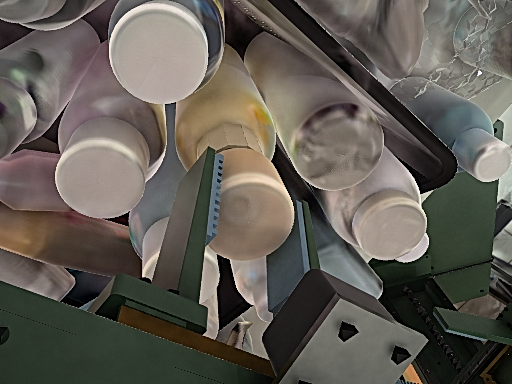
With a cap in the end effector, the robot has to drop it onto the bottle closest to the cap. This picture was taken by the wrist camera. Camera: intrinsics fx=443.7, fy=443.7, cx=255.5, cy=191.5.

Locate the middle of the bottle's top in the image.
(234, 178)

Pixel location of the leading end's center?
(237, 188)

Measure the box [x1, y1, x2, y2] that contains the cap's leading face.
[194, 147, 279, 225]

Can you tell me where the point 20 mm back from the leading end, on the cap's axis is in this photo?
(244, 208)

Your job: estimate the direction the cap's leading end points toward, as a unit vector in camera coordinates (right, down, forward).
[-0.18, -0.43, 0.88]

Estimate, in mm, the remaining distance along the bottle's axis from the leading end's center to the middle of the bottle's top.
3.2 mm

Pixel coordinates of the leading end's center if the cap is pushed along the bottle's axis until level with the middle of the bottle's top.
(236, 184)

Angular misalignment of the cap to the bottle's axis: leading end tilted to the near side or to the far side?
far side

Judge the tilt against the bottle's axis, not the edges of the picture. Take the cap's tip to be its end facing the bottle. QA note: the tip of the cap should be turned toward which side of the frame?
Right

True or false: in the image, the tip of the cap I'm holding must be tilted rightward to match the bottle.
True

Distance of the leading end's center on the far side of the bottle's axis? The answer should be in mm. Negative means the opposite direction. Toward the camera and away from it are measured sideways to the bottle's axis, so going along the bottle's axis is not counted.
+3.3

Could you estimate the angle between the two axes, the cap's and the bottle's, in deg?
3
